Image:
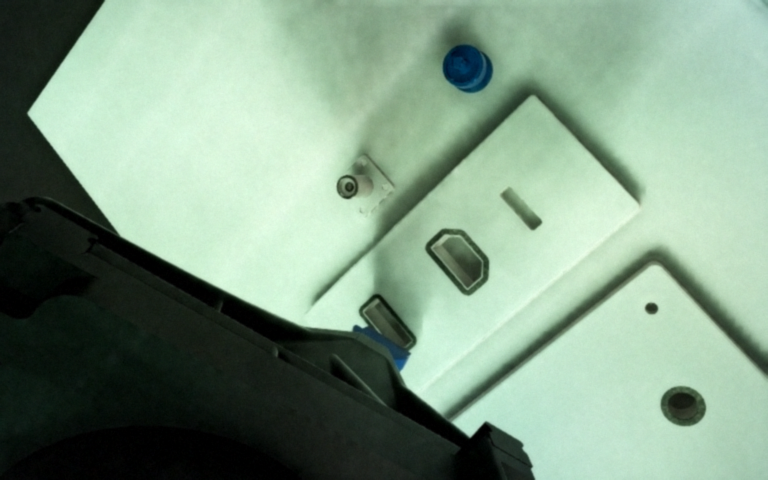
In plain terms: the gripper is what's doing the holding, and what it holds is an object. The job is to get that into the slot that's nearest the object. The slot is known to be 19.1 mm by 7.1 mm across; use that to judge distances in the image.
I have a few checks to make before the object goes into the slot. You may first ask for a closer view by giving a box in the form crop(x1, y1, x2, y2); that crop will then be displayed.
crop(350, 280, 480, 410)
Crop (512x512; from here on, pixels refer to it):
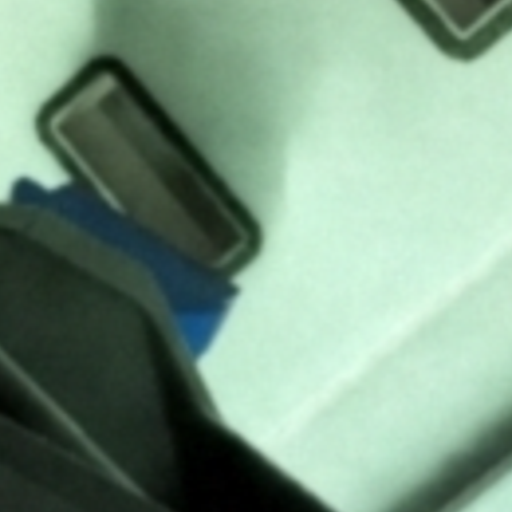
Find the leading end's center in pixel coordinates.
(139, 265)
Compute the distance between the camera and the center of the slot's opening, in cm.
23.0 cm
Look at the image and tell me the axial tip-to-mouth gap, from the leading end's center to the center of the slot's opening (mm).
8.9
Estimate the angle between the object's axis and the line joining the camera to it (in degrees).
24
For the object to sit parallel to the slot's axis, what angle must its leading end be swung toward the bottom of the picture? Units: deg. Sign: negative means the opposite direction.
-3
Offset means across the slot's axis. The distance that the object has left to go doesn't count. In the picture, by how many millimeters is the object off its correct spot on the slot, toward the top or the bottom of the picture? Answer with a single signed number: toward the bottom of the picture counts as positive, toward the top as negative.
+5.4 mm
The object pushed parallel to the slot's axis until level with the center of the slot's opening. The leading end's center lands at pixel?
(173, 240)
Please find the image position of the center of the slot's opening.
(146, 180)
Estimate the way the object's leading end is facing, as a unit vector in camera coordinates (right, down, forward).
[0.36, -0.04, 0.93]
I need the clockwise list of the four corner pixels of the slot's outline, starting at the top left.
(54, 125), (105, 77), (240, 237), (186, 284)
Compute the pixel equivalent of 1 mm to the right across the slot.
10.2
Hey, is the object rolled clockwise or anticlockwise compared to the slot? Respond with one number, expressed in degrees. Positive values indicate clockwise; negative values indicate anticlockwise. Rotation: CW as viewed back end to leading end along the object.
-20
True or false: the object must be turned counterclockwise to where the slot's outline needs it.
False
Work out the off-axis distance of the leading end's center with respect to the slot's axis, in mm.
6.0
